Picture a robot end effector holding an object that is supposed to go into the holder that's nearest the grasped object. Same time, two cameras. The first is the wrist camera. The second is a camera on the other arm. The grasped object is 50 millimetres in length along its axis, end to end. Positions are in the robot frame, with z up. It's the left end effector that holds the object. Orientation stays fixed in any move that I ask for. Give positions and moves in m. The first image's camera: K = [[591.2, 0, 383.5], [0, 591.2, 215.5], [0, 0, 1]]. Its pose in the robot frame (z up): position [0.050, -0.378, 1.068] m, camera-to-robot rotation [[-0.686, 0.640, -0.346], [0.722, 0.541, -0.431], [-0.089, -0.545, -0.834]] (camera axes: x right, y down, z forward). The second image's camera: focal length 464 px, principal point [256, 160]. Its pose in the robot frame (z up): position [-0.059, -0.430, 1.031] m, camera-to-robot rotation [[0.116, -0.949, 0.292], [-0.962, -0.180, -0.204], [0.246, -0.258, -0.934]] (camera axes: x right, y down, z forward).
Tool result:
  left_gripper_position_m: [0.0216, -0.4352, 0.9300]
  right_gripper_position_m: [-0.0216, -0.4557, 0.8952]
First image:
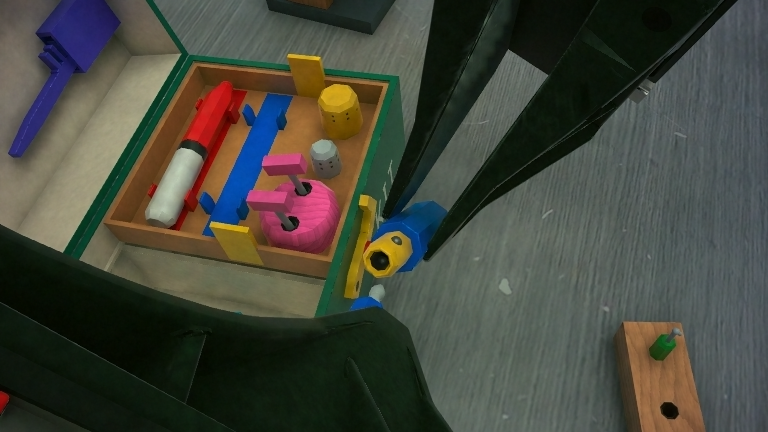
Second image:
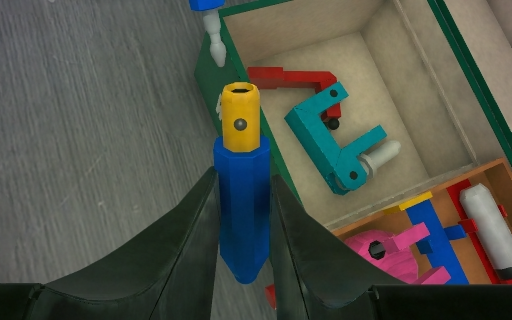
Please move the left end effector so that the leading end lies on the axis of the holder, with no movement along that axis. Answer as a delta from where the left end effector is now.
[-0.0018, -0.0047, 0.0038]
